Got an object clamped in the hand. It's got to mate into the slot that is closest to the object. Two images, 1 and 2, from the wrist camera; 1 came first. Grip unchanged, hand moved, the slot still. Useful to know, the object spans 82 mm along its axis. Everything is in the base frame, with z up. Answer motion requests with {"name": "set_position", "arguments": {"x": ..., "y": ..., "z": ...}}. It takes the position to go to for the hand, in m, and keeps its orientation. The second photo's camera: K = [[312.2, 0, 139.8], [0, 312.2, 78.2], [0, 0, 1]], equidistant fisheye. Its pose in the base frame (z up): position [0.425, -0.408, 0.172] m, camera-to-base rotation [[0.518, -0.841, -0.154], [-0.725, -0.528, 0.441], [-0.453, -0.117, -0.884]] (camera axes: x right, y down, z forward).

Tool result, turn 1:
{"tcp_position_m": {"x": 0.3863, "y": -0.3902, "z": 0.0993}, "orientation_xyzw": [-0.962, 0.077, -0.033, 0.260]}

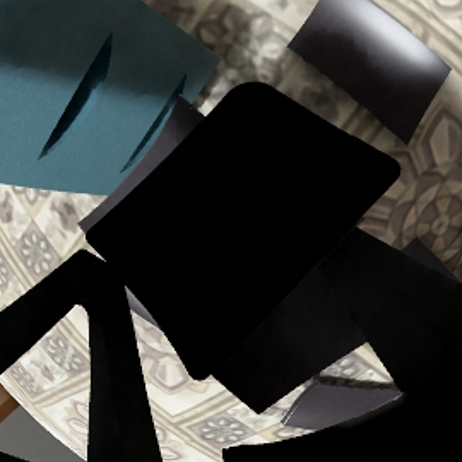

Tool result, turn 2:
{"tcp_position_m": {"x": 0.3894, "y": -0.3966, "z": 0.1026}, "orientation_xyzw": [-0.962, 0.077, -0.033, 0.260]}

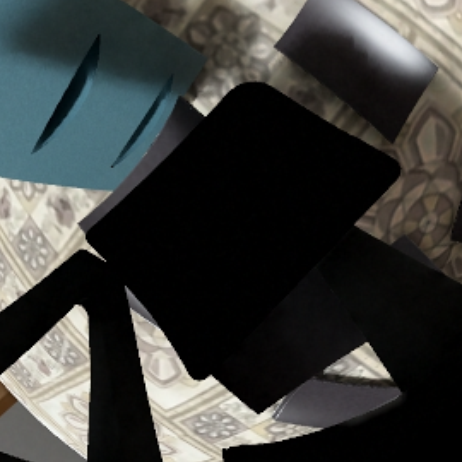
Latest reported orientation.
[-0.962, 0.077, -0.033, 0.260]
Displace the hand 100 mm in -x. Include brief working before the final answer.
Now at {"x": 0.3894, "y": -0.3966, "z": 0.1026}
Move by {"x": -0.1000, "y": 0.0000, "z": 0.0000}
x: 0.3894 - 0.1000 = 0.2894
y: -0.3966 + 0.0000 = -0.3966
z: 0.1026 + 0.0000 = 0.1026
=> {"name": "set_position", "arguments": {"x": 0.2894, "y": -0.3966, "z": 0.1026}}
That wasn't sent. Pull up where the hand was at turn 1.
{"x": 0.3863, "y": -0.3902, "z": 0.0993}
